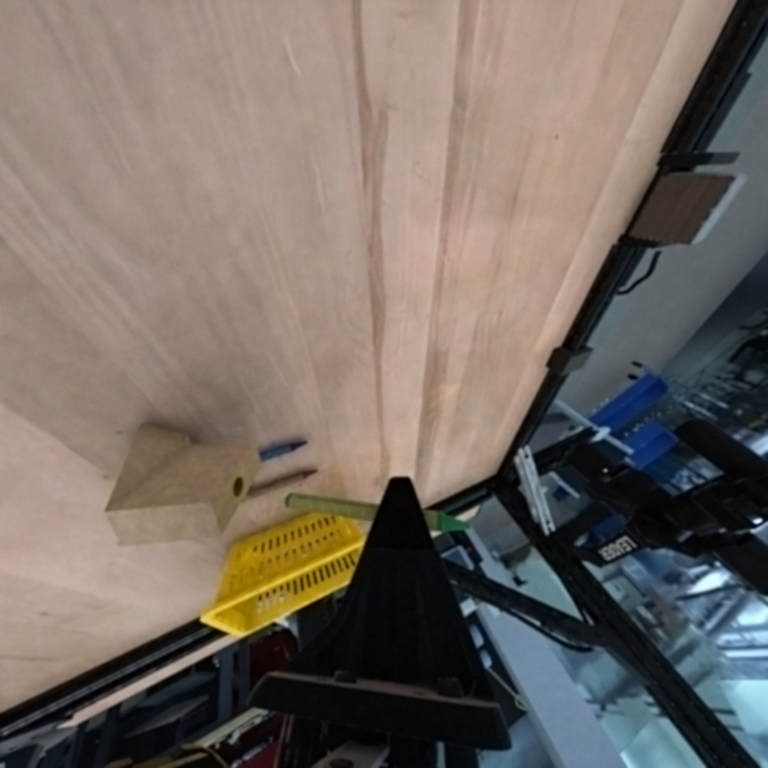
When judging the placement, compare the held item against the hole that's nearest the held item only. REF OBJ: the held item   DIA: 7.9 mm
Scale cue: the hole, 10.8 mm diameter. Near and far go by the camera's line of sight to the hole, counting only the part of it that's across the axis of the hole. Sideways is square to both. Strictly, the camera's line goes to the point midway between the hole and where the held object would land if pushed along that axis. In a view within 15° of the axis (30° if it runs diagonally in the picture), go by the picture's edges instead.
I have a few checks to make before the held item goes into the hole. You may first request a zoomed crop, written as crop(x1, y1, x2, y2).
crop(180, 420, 340, 580)
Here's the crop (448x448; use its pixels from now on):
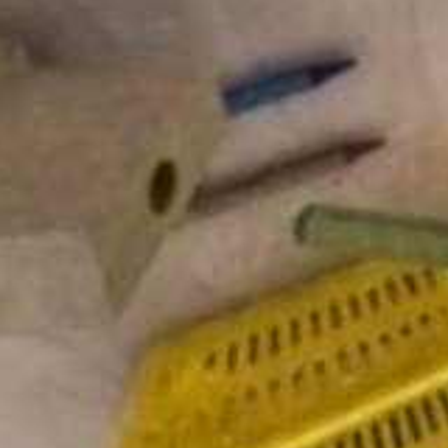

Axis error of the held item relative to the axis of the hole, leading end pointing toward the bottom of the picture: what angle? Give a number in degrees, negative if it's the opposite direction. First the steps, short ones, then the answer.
Leading end at [304, 225]
20 mm back along its center line: [397, 238]
If it were straight, that would be at [410, 215]
The difference has a component of 20.3 px toward the bottom of the picture
At about 5.85 px/mm, that's 20.3 / 5.85 = 3.5 mm
Its back end leans asin(3.5 / 20) = 10° that way, so its leading end points toward the top of the picture
Answer: -10

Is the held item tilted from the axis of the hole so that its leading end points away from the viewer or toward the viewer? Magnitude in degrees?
19° away

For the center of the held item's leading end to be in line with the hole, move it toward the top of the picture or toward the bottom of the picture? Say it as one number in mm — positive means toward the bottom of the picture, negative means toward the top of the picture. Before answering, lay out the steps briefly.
Leading end at [304, 225], hole at [163, 186]
Gap along the axis ≈ 29.1 mm
Pushed straight in, it lands at [146, 240]
Its miss has a component of 52.7 px toward the bottom of the picture
Scale that way ≈ 5.69 px/mm
Offset = 52.7 / 5.69 = 9.3 mm
Answer: -9.3
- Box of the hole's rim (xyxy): [149, 157, 177, 216]
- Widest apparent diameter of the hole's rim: 59 px
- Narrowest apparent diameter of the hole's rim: 27 px
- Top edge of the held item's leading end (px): [308, 203]
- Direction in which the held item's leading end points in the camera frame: [-0.96, 0.02, 0.29]
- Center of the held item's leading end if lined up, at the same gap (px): [313, 173]
